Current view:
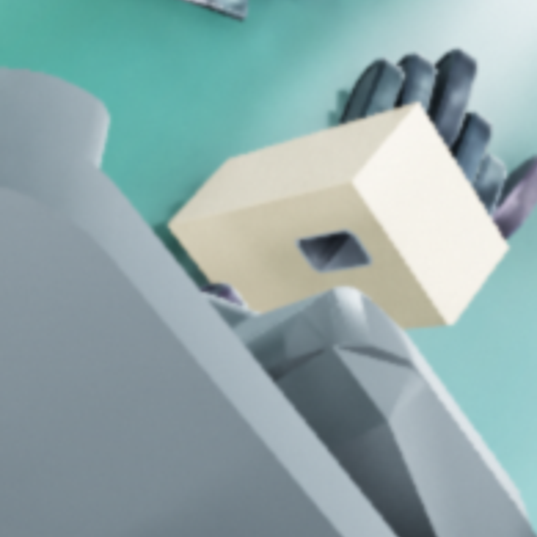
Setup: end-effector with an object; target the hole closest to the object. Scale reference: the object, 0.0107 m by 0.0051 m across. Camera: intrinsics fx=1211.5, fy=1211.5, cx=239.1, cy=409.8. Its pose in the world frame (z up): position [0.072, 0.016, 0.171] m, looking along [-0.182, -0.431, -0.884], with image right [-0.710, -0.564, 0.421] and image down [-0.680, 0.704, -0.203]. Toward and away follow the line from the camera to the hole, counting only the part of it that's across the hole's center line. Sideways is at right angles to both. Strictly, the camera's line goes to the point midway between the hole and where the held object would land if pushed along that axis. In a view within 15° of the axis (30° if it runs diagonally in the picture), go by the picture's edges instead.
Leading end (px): x=227, y=293
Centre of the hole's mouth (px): x=333, y=252
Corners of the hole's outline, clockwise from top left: x=295, y=241, x=349, y=230, x=372, y=263, x=317, y=272
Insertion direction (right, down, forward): [0.56, -0.70, 0.43]
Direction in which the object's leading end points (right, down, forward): [0.56, -0.72, 0.42]
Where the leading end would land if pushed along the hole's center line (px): x=301, y=207
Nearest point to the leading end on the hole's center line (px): x=262, y=338
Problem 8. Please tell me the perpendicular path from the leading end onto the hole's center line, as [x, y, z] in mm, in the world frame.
[-7.6, 0.0, -2.1]
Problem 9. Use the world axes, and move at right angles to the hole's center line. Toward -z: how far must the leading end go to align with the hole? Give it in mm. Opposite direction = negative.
2
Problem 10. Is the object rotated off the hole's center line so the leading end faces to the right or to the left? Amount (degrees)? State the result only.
1° left
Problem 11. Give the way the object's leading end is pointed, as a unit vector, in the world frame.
[0.02, -1.00, 0.01]
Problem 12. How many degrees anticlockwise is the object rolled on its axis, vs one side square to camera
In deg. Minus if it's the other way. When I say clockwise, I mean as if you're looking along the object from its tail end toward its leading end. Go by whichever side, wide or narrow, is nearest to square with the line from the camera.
-22
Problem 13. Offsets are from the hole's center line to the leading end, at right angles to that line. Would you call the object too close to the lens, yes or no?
Yes
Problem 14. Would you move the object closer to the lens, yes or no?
No
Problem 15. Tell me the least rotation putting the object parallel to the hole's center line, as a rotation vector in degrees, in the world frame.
[1, 0, -1]
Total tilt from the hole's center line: 1°
